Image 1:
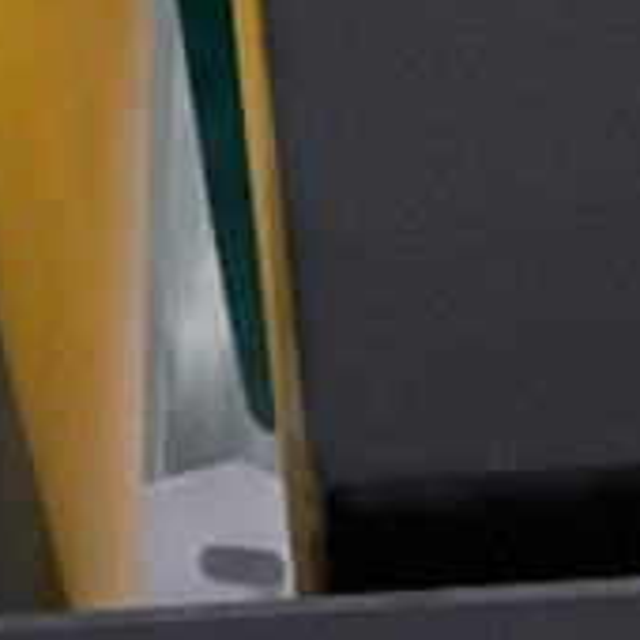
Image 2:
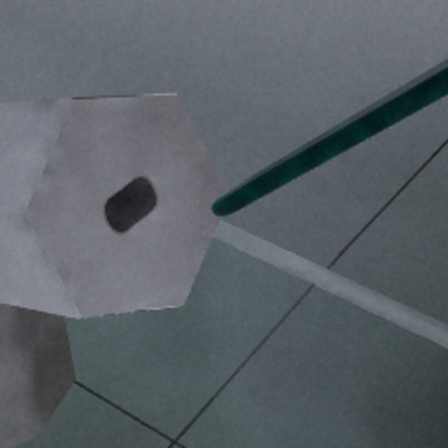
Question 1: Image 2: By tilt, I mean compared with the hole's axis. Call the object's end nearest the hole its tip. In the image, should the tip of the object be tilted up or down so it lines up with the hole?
up
